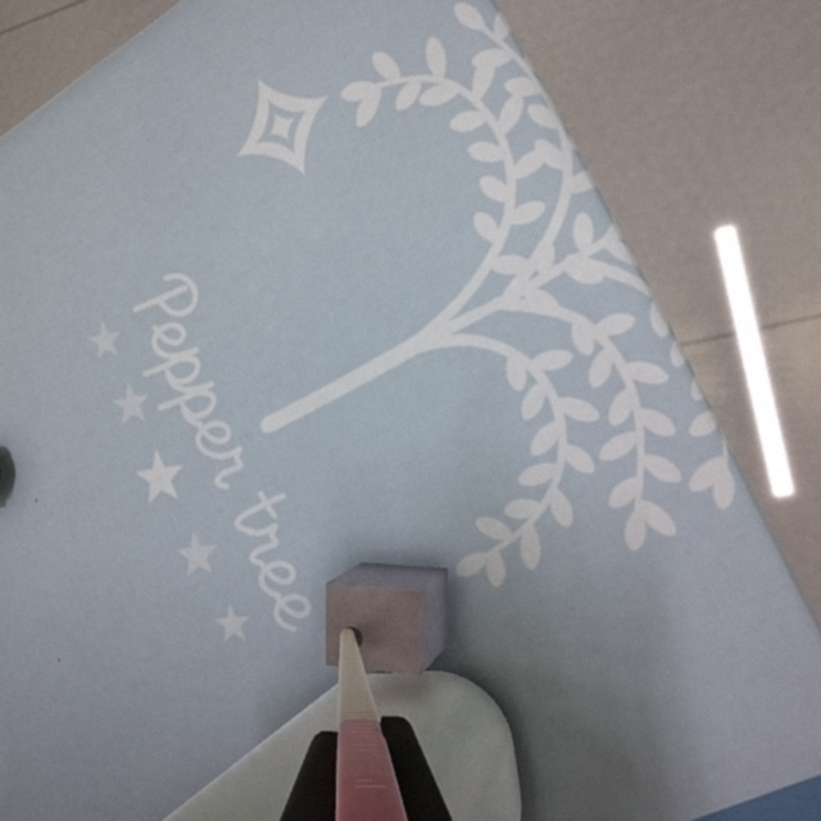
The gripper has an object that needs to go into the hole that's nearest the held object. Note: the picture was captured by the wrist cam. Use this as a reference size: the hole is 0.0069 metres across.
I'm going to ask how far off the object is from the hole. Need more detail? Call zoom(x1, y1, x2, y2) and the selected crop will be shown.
zoom(270, 550, 400, 680)
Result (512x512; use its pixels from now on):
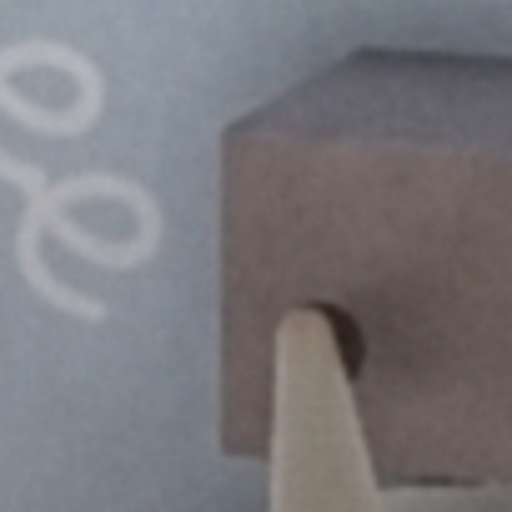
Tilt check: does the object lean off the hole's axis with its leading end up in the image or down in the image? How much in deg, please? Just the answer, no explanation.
11.8° down
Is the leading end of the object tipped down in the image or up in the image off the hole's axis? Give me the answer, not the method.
down
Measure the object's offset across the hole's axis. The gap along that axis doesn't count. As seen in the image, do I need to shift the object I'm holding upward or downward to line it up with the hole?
downward
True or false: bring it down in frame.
True
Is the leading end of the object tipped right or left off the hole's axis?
left
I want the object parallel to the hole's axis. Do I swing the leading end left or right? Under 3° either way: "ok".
right
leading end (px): (305, 336)
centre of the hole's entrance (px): (323, 346)
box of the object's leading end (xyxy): [277, 307, 332, 364]
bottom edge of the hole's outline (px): (323, 391)
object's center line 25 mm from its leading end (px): (308, 367)
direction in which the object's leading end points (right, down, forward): [-0.08, 0.17, 0.98]
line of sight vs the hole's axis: 26.4°
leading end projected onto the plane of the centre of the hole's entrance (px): (322, 322)
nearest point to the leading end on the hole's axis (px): (305, 360)
